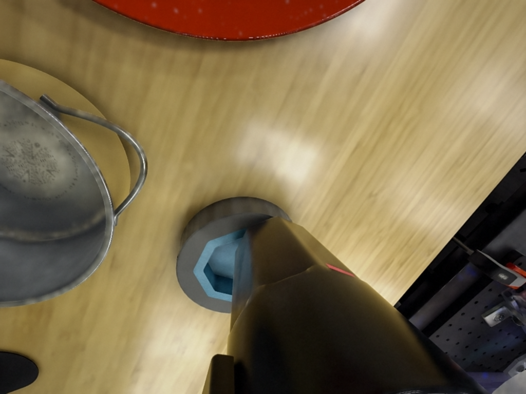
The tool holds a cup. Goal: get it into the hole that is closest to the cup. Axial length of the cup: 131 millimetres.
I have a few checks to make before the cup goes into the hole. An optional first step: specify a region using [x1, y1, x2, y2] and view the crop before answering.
[120, 104, 410, 394]
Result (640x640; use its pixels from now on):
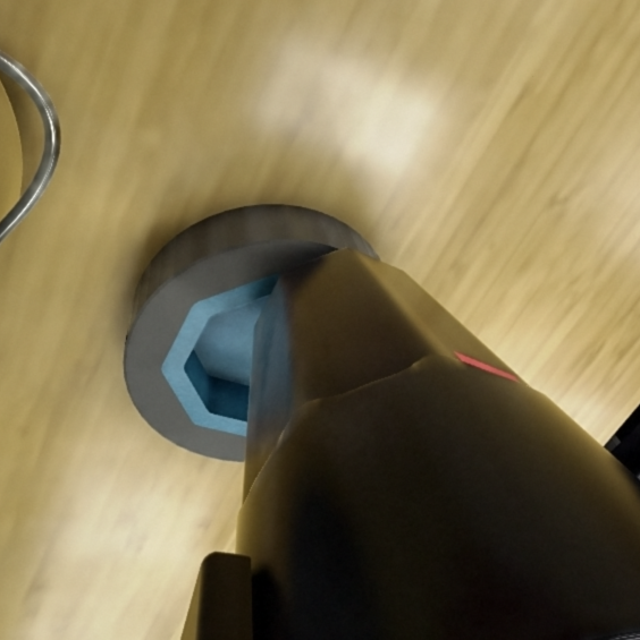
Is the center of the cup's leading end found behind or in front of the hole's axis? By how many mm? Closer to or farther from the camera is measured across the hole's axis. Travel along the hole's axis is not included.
In front, 14.7 mm
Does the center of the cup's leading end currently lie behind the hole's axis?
No
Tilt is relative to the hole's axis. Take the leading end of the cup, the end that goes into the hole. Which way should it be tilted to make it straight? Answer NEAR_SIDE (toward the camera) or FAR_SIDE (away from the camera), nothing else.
NEAR_SIDE
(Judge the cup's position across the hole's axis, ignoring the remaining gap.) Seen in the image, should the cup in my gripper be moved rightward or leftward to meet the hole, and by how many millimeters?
Leftward, 23.7 mm
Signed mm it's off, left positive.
-23.7 mm
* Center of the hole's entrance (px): (272, 363)
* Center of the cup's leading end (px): (339, 325)
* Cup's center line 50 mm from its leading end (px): (380, 426)
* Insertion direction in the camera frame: [-0.17, -0.45, 0.87]
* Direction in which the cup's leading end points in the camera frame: [-0.16, -0.28, 0.95]
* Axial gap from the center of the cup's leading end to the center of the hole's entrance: 6.8 mm
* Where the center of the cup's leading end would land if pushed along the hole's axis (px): (334, 312)
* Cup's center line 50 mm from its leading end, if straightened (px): (381, 457)
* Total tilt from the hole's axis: 10.8 degrees
